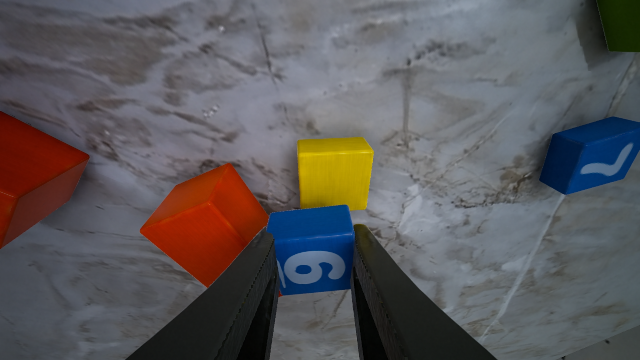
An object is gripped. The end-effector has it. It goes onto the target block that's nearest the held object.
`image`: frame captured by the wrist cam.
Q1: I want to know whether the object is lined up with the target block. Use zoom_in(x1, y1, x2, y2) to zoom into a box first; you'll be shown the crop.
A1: zoom_in(200, 90, 400, 290)
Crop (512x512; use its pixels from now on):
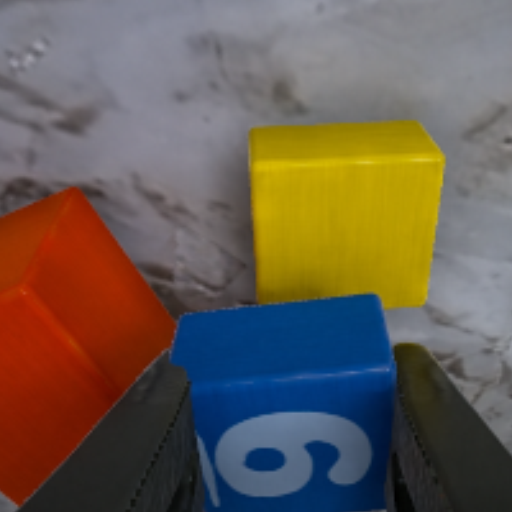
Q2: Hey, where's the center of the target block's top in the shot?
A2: (347,243)
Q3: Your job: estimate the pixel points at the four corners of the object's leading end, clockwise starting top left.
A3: (177,309), (379,287), (389,424), (218,442)
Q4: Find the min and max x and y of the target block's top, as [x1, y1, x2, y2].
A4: [249, 155, 448, 320]
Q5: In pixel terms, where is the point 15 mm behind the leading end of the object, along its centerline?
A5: (291,458)
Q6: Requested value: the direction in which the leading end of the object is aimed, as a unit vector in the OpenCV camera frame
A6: [-0.03, -0.52, 0.85]
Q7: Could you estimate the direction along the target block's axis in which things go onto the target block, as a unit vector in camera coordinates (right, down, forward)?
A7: [-0.11, -0.52, 0.85]
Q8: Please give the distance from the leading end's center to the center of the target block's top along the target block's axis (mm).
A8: 11.9 mm
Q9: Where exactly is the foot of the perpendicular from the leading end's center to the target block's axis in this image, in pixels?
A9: (361,290)
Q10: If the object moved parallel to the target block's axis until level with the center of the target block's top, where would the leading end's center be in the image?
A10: (285,319)
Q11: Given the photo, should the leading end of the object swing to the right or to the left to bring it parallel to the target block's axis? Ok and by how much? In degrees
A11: left, 4.5°
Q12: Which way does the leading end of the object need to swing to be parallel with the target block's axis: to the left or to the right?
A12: left
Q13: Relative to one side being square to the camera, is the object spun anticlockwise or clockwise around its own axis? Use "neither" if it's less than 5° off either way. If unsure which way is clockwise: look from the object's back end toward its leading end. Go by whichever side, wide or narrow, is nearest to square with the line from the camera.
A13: anticlockwise
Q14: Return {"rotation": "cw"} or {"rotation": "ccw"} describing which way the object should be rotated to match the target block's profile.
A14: {"rotation": "cw"}
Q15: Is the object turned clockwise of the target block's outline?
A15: No.
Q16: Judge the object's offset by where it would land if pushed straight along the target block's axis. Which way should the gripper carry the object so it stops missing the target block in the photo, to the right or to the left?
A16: It should carry it to the right.
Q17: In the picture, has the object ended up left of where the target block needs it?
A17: Yes
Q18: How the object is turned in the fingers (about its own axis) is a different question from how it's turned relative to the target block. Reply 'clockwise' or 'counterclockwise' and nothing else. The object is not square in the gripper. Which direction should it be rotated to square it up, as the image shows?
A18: clockwise
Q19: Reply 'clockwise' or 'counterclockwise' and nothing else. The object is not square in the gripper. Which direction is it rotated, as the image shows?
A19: counterclockwise
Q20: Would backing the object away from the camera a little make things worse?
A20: Yes
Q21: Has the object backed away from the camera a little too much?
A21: Yes
